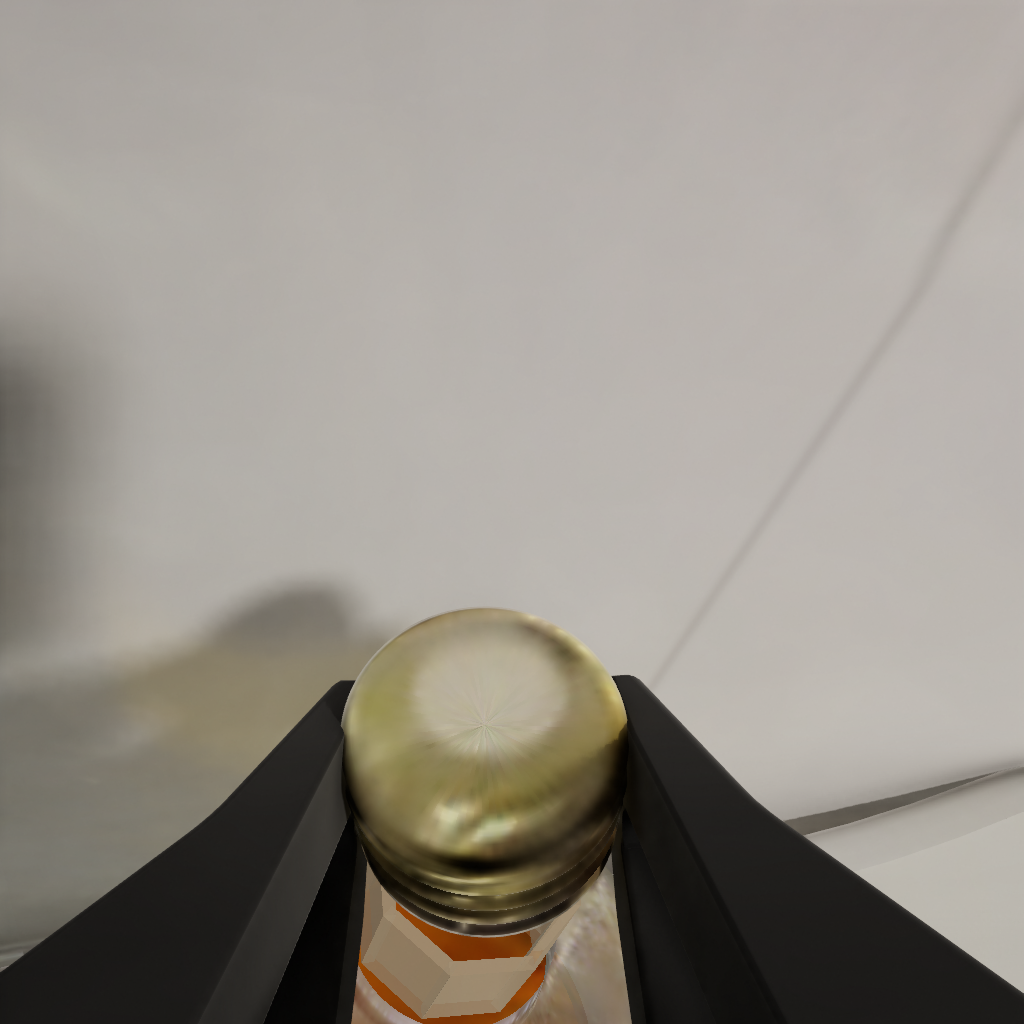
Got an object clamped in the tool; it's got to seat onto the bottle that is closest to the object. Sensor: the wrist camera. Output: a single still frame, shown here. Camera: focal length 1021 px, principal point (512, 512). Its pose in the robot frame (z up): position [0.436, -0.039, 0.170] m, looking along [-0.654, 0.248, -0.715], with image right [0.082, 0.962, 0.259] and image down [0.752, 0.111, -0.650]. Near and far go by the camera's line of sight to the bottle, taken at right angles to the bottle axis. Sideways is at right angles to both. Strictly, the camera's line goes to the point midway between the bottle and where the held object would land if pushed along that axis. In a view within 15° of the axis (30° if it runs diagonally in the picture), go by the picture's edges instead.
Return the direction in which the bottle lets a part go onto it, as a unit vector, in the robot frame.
[0.00, 0.00, -1.00]
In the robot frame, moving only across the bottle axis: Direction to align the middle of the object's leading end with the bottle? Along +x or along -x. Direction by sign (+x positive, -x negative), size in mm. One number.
5.9
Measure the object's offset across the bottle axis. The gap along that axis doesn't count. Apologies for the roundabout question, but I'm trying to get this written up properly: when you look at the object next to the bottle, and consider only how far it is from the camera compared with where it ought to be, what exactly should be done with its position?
Move it closer to the camera
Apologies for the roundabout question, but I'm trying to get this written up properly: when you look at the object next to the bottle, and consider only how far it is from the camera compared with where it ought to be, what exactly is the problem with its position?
It's too far from the camera
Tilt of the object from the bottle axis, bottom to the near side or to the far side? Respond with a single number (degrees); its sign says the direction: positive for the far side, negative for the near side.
11.4
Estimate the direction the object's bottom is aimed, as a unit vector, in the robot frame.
[-0.08, 0.24, -0.97]
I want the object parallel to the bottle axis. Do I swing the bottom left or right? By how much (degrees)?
Left, 9.2°
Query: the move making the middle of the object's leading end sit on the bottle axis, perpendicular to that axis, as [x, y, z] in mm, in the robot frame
[5.9, -0.2, 0.0]
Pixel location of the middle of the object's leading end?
(488, 800)
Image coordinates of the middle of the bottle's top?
(480, 869)
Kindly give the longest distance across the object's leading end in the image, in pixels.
262 px
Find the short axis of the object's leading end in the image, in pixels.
254 px
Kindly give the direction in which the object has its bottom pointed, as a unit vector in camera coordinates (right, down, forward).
[-0.03, 0.59, 0.80]
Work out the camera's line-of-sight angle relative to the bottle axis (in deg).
26.3°
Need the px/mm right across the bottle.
9.3
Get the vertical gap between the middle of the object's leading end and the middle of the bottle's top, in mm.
4.5 mm
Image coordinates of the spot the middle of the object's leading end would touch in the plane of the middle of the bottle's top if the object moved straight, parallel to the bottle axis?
(478, 817)
